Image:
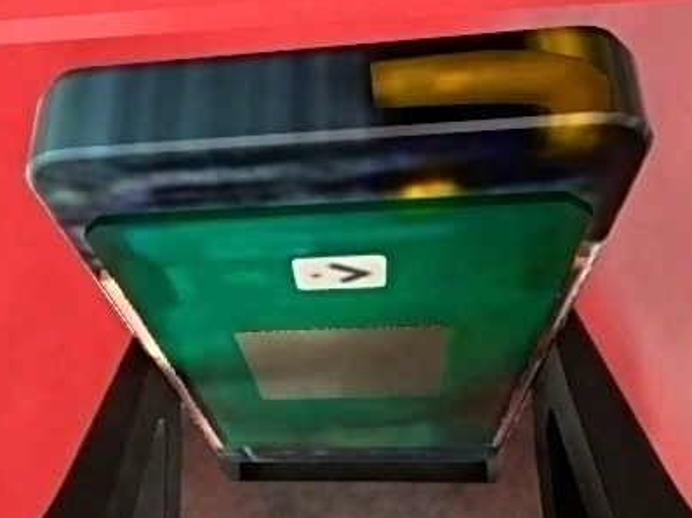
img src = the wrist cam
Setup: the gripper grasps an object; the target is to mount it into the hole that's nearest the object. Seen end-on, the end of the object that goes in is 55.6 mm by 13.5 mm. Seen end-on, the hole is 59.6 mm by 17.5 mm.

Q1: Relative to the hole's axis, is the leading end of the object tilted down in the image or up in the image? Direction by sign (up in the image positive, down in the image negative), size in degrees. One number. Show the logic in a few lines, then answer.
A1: Leading end at x=355, y=436
50 mm back along its center line: x=345, y=347
If it were straight, that would be at x=345, y=364
The difference has a component of 17.0 px up in the image
At about 6.26 px/mm, that's 17.0 / 6.26 = 2.7 mm
Its back end leans asin(2.7 / 50) = 3° that way, so its leading end points down in the image
Answer: -3
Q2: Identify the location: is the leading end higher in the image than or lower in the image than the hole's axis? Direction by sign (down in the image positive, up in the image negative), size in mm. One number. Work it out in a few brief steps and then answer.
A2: Leading end at x=355, y=436, hole at x=357, y=440
Gap along the axis ≈ 6.0 mm
Pushed straight in, it lands at x=356, y=443
Its miss has a component of 2.6 px down in the image
Scale that way ≈ 4.65 px/mm
Offset = 2.6 / 4.65 = 0.6 mm
Answer: 0.6
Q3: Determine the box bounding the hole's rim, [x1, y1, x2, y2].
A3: [218, 399, 506, 483]
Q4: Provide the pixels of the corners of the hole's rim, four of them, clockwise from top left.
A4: x=221, y=401, x=498, y=399, x=506, y=483, x=218, y=480
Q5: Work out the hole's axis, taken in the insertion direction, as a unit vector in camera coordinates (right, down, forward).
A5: [0.17, 0.38, 0.91]
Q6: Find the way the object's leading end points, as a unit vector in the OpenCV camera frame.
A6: [0.16, 0.43, 0.89]
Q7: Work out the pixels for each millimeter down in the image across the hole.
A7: 4.6
